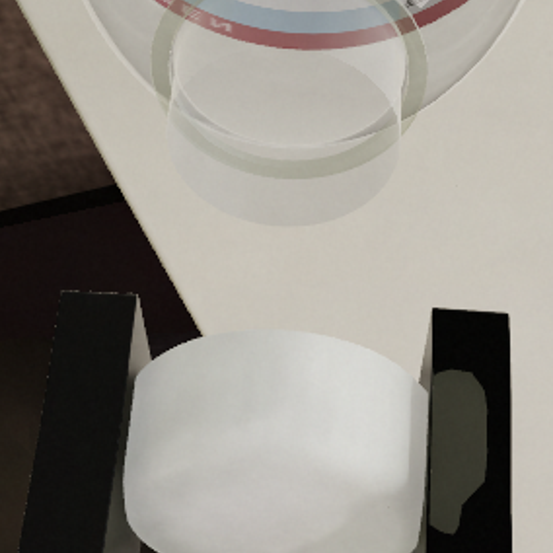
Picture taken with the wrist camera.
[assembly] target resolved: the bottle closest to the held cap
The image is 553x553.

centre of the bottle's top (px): (283, 142)
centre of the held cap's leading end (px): (282, 413)
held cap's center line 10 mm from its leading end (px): (274, 511)
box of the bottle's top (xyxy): [165, 46, 400, 227]
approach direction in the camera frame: [0.05, -0.74, 0.67]
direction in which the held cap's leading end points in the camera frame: [0.07, -0.82, 0.57]
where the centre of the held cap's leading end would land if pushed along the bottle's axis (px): (293, 247)
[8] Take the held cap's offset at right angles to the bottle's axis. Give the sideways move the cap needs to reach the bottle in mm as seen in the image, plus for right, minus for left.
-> -1.8 mm
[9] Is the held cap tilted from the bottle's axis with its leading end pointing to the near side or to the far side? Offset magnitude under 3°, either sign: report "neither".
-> near side
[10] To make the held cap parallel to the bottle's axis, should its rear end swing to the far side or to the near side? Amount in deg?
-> 7° to the near side
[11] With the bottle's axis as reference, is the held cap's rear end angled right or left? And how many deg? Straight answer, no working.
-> 1° left
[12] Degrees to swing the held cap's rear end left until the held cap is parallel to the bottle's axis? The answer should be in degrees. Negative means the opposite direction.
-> -1
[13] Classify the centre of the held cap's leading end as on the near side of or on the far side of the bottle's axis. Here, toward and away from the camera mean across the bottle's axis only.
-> far side
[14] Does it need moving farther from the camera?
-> No.
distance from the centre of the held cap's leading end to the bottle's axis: 14.1 mm
